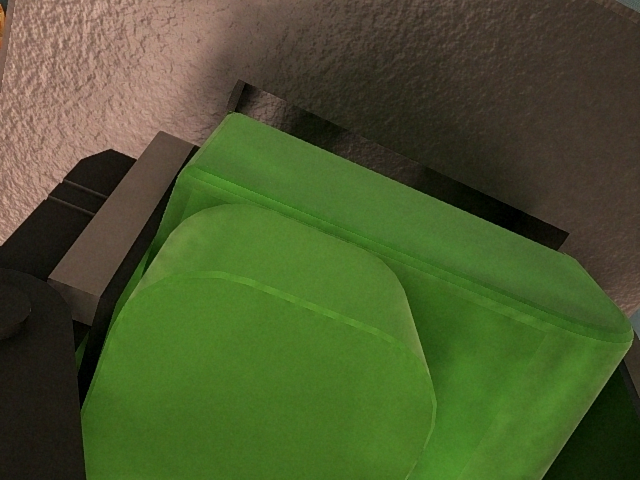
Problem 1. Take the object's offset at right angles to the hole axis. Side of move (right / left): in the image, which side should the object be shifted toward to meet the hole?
Left
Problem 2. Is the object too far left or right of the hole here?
right
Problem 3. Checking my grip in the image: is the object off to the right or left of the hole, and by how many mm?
Right, 1 mm
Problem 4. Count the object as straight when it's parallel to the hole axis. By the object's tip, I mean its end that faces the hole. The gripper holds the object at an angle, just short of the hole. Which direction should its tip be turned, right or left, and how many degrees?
Right, 5 degrees
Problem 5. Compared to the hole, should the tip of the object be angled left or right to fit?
Right.
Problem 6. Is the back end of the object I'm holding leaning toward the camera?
Yes.
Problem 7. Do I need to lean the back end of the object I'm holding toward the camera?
No.
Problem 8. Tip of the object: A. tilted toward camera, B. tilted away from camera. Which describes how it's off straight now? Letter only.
B
